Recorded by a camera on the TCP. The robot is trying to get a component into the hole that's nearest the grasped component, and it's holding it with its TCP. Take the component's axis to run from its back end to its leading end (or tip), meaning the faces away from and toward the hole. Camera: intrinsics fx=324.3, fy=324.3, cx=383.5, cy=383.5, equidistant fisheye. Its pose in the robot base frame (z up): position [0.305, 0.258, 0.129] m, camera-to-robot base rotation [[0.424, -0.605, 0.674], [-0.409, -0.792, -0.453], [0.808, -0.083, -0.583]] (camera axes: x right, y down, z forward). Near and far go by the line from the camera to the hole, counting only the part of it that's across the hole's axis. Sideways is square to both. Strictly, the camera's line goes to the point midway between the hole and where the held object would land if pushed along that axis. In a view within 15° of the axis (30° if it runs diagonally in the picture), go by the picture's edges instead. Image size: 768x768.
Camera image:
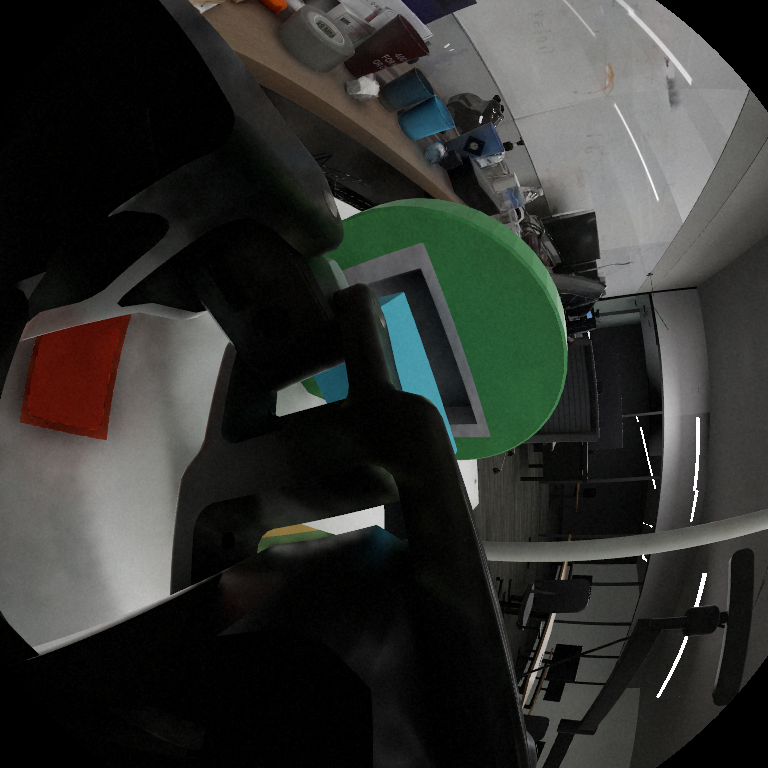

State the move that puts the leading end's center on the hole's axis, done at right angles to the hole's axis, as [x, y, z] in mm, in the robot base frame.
[0.0, 0.2, -0.2]
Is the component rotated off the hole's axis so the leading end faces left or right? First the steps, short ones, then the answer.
Leading end at [398, 381]
10 mm back along its center line: [383, 396]
If it were straight, that would be at [387, 398]
The difference has a component of 4.3 px left
At about 2.88 px/mm, that's 4.3 / 2.88 = 1.5 mm
Its back end leans asin(1.5 / 10) = 9° that way, so its leading end points right
Final answer: right
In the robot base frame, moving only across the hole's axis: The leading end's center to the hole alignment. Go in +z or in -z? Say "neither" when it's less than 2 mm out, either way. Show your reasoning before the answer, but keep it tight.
Move right ≈ -0.2 mm, along [0.00, -0.76, 0.65]
Move away from the camera ≈ 0.0 mm, along [0.00, -0.65, -0.76]
z: -0.2 × 0.65 + 0.0 × -0.76 = -0.1 mm
Final answer: neither
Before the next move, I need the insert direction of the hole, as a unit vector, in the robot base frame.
[1.00, 0.00, 0.00]
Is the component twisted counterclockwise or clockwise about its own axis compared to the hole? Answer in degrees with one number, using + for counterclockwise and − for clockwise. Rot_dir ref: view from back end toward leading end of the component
0
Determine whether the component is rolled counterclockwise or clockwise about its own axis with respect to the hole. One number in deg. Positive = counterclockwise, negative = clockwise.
0
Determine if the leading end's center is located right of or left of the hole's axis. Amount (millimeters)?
0.2 mm right
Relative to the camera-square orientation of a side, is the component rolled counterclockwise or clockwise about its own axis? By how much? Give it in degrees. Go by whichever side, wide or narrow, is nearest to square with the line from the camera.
33° clockwise
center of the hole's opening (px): [410, 361]
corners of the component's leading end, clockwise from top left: [335, 308], [404, 291], [457, 450], [394, 442]
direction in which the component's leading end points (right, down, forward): [0.55, -0.53, 0.64]
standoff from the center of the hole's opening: 13.0 mm
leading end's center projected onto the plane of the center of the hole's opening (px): [411, 361]
